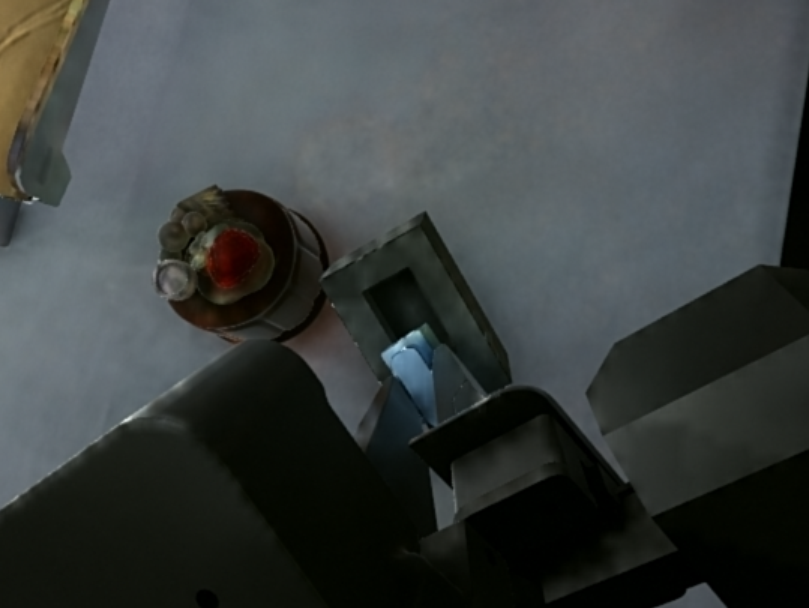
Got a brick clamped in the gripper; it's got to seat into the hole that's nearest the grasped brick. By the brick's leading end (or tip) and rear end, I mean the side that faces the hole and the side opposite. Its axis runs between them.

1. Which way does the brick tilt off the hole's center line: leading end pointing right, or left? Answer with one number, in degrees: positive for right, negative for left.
+12
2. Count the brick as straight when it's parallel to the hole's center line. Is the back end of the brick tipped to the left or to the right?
left
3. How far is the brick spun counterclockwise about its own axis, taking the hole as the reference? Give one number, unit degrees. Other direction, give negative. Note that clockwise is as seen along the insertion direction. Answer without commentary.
+6
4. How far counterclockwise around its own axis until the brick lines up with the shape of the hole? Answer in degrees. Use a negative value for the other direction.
-6
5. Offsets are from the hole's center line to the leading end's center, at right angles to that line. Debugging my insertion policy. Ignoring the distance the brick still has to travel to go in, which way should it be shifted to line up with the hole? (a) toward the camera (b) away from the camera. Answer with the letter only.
a
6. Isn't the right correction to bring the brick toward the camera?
Yes
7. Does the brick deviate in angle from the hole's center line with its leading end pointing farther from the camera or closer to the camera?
farther
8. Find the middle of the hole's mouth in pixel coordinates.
(409, 322)
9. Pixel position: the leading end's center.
(433, 374)
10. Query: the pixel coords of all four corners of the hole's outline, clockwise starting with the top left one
(360, 292), (408, 266), (459, 352), (411, 375)
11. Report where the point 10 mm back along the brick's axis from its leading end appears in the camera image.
(426, 383)
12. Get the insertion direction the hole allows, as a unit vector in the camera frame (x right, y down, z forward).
[0.17, -0.27, 0.95]
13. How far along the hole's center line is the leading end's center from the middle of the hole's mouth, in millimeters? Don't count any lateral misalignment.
4 mm
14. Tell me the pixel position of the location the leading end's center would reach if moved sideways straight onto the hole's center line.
(408, 326)
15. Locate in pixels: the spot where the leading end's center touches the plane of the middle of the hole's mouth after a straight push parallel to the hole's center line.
(434, 369)
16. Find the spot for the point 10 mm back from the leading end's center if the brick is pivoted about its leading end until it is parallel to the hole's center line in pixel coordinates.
(432, 387)
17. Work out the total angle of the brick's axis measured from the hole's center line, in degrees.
13
